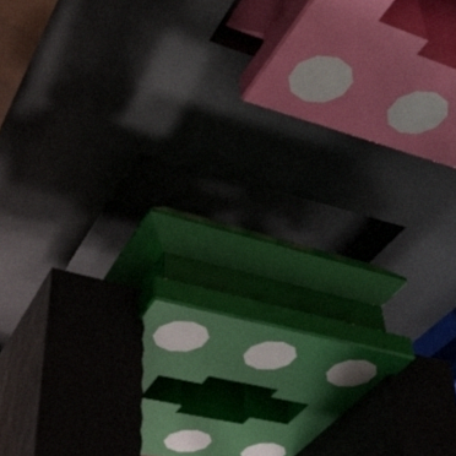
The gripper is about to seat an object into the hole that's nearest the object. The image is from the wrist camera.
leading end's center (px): [220, 301]
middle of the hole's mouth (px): [216, 271]
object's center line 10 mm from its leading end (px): [225, 391]
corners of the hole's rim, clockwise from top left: [137, 151], [408, 226], [272, 358], [37, 313]
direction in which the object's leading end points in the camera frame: [-0.09, -0.76, 0.64]
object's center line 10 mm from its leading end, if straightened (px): [225, 393]
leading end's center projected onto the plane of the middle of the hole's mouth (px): [219, 266]
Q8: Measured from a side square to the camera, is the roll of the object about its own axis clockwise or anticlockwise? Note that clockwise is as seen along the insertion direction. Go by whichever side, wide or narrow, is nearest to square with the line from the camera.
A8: clockwise
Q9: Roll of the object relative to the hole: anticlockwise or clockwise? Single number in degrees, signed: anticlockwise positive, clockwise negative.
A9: -1
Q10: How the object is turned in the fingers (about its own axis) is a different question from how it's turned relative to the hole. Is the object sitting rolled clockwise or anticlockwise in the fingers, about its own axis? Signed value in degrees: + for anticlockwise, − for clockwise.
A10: 0
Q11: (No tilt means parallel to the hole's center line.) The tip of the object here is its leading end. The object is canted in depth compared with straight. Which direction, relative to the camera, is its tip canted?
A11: Away from the camera
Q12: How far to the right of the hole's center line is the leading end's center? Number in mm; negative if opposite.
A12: 0
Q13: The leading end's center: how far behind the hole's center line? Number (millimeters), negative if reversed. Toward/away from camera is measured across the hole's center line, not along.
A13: -1
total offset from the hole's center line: 1 mm
